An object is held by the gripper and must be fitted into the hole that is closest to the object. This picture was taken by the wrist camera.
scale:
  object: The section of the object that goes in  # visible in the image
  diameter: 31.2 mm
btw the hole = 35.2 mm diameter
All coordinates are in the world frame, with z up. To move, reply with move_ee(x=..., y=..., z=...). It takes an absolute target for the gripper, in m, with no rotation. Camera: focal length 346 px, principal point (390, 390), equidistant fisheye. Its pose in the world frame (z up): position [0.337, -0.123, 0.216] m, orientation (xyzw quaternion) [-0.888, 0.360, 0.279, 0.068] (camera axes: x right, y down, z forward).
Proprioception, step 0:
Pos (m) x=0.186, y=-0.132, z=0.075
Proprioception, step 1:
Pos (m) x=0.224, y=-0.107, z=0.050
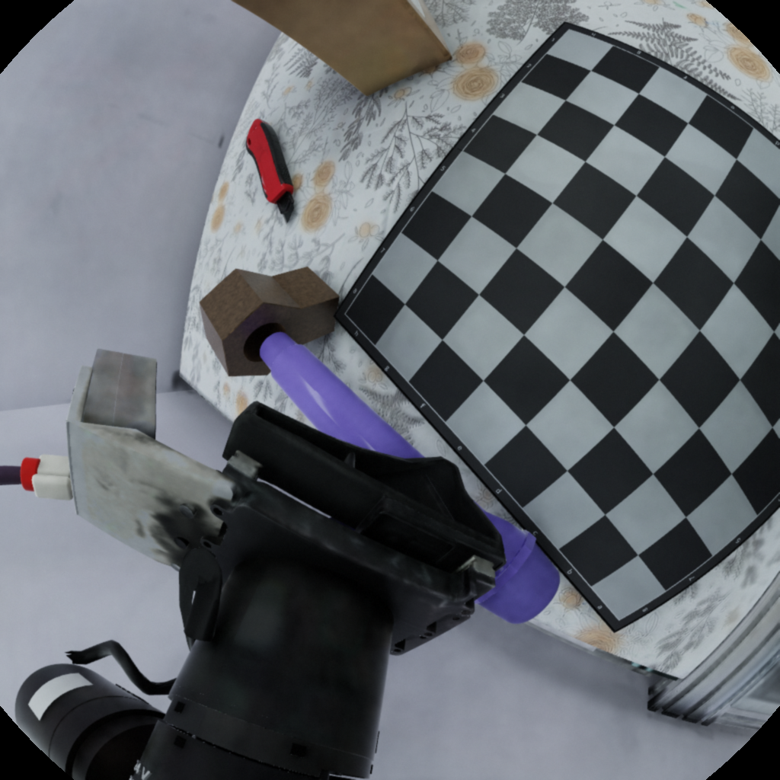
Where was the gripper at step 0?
x=0.186, y=-0.132, z=0.075
